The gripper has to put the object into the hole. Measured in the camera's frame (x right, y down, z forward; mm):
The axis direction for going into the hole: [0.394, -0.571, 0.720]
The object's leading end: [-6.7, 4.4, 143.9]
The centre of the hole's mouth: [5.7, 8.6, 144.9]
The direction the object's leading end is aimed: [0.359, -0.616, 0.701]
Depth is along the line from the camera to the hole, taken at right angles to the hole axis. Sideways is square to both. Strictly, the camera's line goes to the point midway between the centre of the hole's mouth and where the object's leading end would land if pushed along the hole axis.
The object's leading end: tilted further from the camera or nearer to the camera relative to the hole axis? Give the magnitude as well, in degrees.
2 deg nearer
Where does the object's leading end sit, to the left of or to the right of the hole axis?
left
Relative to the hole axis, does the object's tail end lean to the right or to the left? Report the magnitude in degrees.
3 deg right
